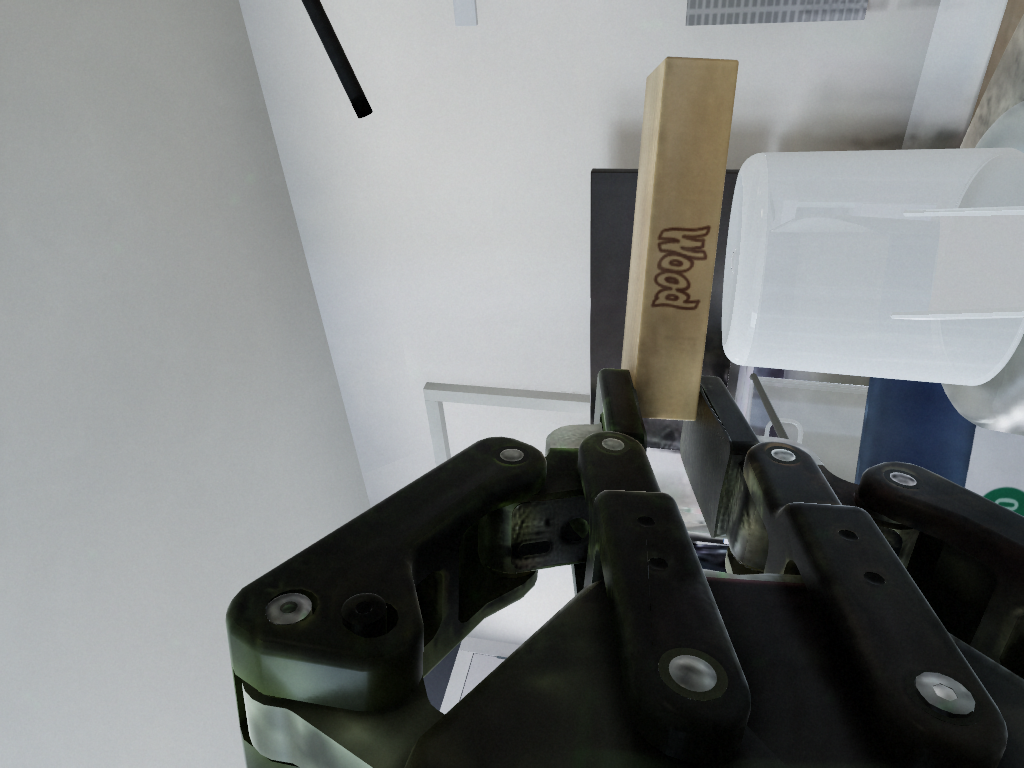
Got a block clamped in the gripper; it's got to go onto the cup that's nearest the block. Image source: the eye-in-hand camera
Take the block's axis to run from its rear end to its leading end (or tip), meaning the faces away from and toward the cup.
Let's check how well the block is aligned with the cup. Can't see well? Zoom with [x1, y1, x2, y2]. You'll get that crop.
[500, 0, 1020, 520]
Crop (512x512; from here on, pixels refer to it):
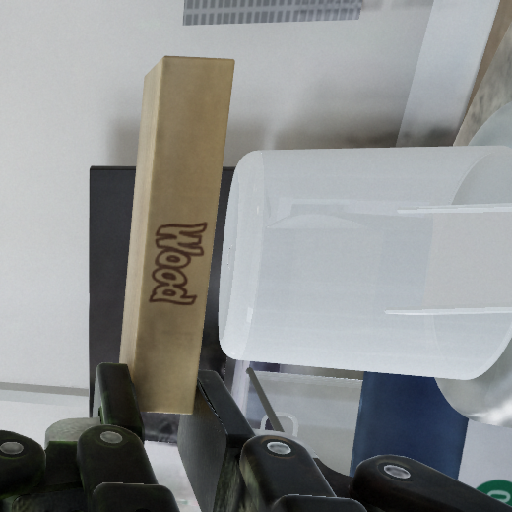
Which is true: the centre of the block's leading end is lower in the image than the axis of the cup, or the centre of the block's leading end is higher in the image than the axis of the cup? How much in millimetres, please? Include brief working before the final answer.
Leading end at (199, 244), cup at (227, 256)
Gap along the axis ≈ 5.8 mm
Pushed straight on, it lands at (226, 245)
Its miss has a component of 11.4 px up in the image
Scale that way ≈ 4.58 px/mm
Offset = 11.4 / 4.58 = 2.5 mm
=> 2.5 mm higher
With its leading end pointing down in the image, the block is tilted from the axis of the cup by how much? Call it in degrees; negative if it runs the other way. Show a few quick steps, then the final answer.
Leading end at (199, 244)
10 mm back along its center line: (156, 242)
If it were straight, that would be at (155, 243)
The difference has a component of 0.5 px up in the image
At about 4.43 px/mm, that's 0.5 / 4.43 = 0.1 mm
Its rear end leans asin(0.1 / 10) = 1° that way, so its leading end points down in the image
=> +1
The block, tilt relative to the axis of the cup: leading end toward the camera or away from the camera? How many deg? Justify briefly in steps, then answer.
If it were straight, the block would be seen about 88° from end-on
It's seen about 76° from end-on
Its rear end leans 88 - 76 = 12° toward the camera, so its leading end points away from the camera
=> 12 degrees away
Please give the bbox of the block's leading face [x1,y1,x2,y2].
[172, 58, 236, 415]
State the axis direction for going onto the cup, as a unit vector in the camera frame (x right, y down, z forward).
[0.97, 0.08, -0.21]
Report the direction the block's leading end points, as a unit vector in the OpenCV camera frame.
[1.00, 0.05, -0.02]
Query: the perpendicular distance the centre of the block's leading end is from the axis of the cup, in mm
7.4
